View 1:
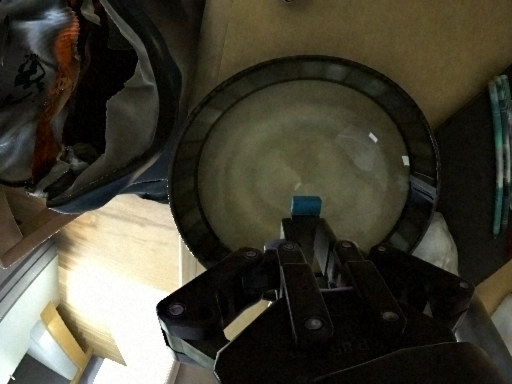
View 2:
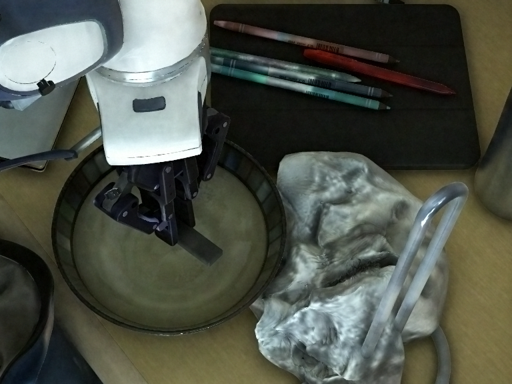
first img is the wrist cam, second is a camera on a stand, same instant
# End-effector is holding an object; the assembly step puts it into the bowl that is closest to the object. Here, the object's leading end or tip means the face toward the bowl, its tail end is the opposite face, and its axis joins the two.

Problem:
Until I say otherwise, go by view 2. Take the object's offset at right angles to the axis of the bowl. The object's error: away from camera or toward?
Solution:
Toward the camera.

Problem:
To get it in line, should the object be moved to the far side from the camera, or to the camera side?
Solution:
To the far side from the camera, 17 mm.

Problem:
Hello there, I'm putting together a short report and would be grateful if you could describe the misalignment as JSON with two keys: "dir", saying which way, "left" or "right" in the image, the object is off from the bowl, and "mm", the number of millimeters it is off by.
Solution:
{"dir": "right", "mm": 12}

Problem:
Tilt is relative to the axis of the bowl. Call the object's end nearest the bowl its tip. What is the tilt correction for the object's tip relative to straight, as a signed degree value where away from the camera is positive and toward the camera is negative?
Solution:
+7°
